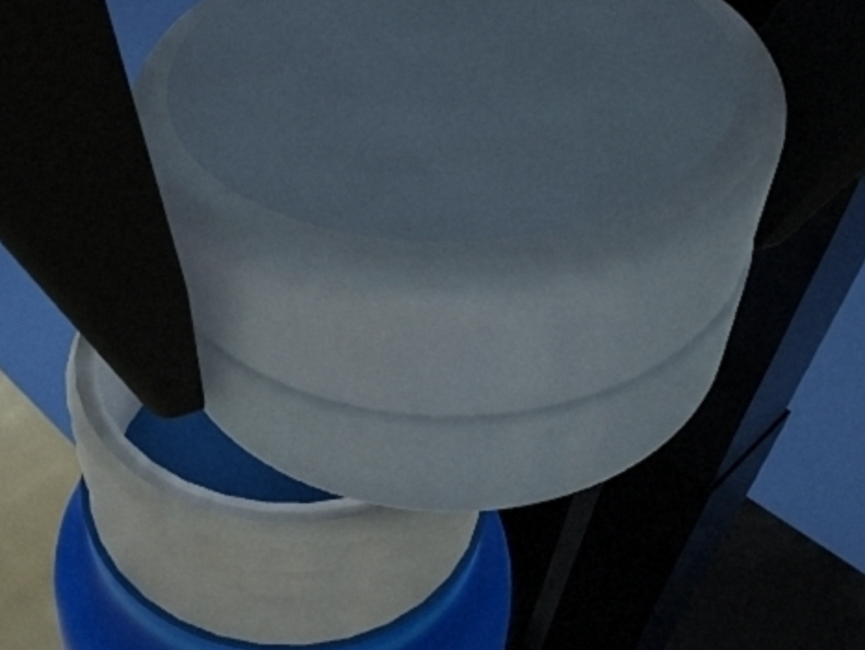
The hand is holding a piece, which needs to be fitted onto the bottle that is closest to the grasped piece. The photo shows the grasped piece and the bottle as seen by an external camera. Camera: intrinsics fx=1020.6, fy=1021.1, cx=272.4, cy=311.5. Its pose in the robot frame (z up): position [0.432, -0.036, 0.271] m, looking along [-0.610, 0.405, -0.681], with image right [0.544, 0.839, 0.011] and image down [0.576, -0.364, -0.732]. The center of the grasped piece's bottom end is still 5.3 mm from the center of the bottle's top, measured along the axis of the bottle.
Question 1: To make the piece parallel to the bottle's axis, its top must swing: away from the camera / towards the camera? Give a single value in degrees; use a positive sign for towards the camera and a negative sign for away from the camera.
-2.3
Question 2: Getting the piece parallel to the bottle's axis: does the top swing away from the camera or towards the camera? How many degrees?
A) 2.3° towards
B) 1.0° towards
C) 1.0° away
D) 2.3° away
D
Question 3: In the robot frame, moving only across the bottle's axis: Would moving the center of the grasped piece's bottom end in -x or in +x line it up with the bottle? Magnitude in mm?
5.4 mm -x
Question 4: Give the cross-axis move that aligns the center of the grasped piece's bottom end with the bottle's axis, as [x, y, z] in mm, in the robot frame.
[-5.4, -9.9, 0.0]
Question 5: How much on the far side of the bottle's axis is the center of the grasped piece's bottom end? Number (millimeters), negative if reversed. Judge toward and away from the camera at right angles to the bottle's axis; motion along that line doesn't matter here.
2.3
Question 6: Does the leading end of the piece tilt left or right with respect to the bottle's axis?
Right
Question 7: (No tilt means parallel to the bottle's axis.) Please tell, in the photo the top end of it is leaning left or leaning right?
left
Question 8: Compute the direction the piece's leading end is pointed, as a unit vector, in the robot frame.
[0.04, 0.10, -0.99]
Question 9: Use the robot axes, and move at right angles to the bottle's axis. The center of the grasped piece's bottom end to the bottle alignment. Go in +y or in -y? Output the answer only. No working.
-y
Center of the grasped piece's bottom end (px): (436, 291)
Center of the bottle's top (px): (288, 346)
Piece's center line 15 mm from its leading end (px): (439, 127)
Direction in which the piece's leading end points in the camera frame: [0.10, 0.71, 0.70]
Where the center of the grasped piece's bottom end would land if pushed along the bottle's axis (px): (428, 340)
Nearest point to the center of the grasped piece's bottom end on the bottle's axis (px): (289, 297)
